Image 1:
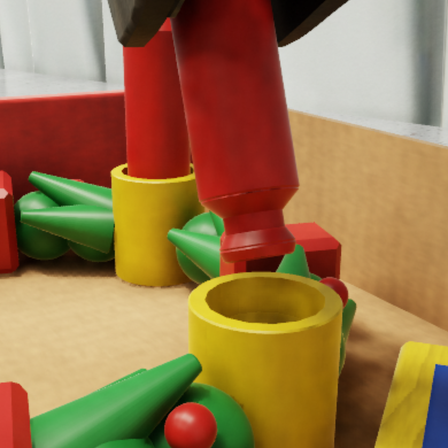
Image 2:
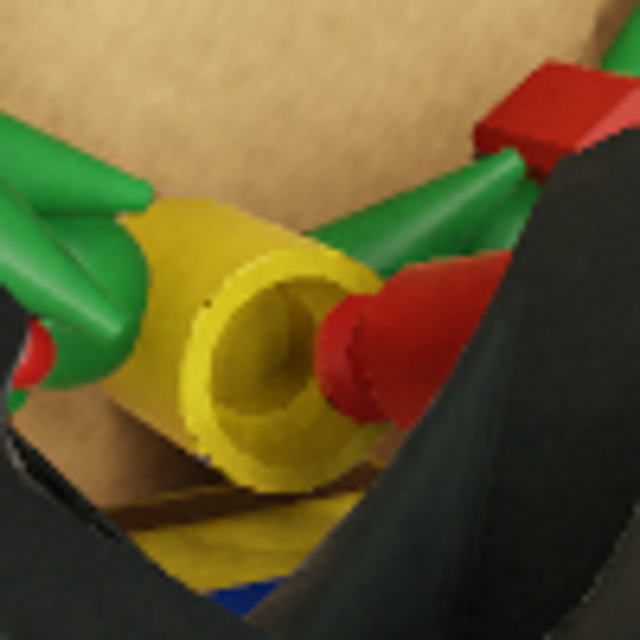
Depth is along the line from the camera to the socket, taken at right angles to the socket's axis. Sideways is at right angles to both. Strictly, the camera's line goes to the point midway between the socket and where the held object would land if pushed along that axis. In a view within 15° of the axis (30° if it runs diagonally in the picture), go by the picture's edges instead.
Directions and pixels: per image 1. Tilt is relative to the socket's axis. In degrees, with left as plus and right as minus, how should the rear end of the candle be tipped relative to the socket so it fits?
-10°
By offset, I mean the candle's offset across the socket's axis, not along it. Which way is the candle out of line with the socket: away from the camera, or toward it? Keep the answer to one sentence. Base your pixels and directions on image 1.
It is out of line away from the camera.
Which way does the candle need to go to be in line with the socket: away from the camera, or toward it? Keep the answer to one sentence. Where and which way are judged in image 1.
It needs to go toward the camera.
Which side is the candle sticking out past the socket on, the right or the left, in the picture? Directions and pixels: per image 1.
left
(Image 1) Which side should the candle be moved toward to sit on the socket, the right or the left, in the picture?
right
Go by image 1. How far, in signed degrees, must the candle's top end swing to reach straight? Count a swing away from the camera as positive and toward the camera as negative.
-19°
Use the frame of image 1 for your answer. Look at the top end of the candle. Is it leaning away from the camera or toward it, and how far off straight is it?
Away from the camera, 19 degrees
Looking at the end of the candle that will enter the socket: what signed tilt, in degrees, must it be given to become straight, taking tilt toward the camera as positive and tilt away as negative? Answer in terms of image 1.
-19°
